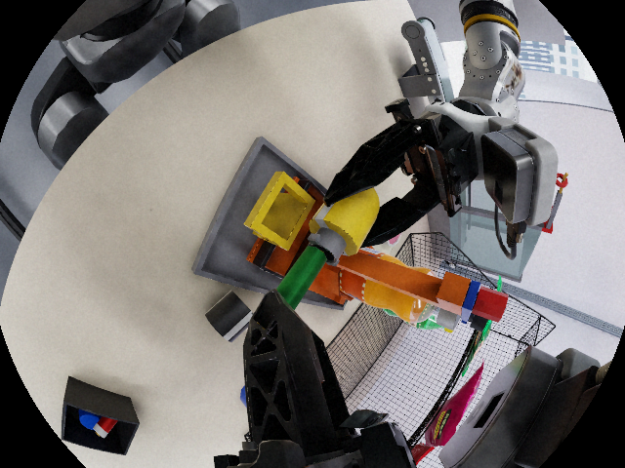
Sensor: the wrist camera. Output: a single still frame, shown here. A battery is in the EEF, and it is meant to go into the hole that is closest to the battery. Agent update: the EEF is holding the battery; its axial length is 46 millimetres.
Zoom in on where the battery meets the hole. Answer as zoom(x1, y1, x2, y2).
zoom(250, 240, 350, 340)
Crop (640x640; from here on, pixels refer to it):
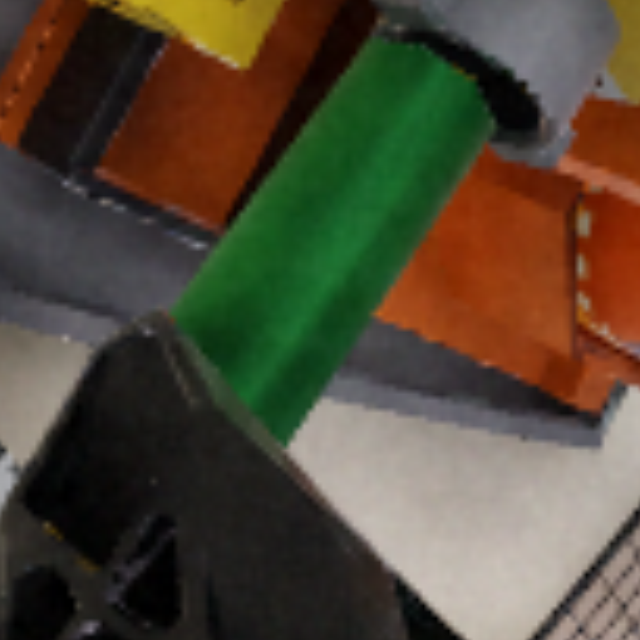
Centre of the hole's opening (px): (462, 88)
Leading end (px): (428, 88)
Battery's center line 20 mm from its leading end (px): (311, 257)
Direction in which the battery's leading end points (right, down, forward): [0.51, -0.69, 0.52]
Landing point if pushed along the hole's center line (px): (439, 73)
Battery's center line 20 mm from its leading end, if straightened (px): (306, 263)
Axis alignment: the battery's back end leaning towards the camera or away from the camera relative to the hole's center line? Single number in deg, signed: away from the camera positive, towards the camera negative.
-8
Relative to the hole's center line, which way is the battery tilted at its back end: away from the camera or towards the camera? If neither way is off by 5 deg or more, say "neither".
Towards
